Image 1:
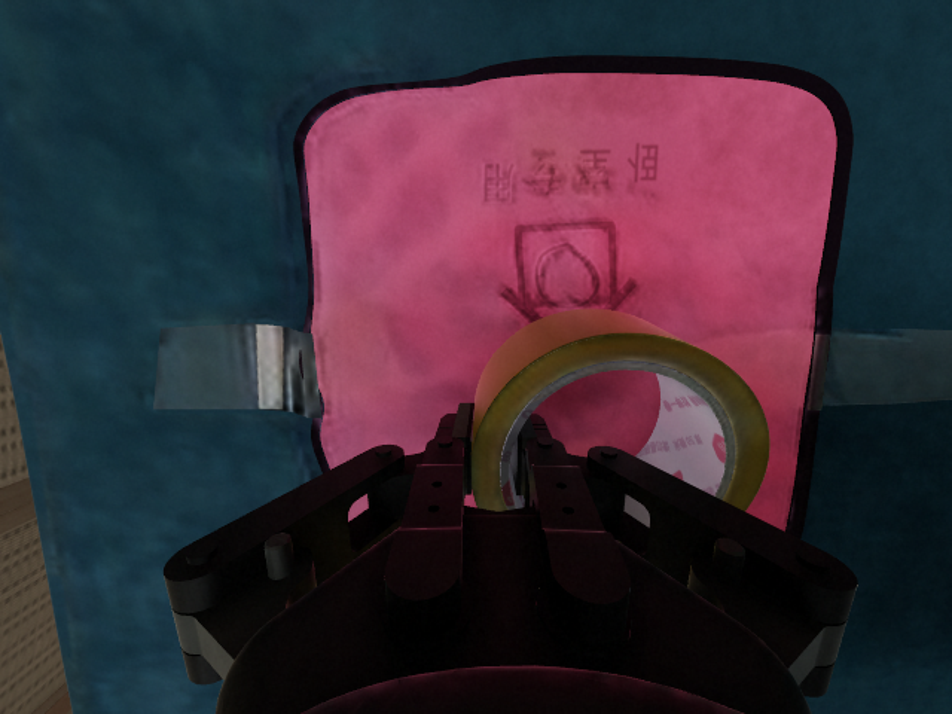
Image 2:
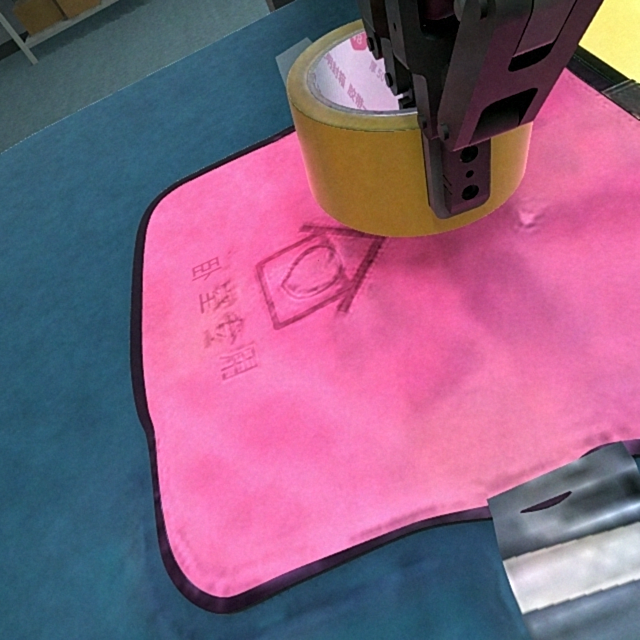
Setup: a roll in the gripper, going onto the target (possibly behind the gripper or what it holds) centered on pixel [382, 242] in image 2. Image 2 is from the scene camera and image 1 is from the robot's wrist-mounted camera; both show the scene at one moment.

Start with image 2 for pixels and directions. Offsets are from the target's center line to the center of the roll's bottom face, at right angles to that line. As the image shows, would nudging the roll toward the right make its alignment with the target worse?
Yes

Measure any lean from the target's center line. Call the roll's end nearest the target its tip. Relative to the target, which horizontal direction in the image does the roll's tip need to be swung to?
Right

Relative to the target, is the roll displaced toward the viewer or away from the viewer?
Away from the viewer
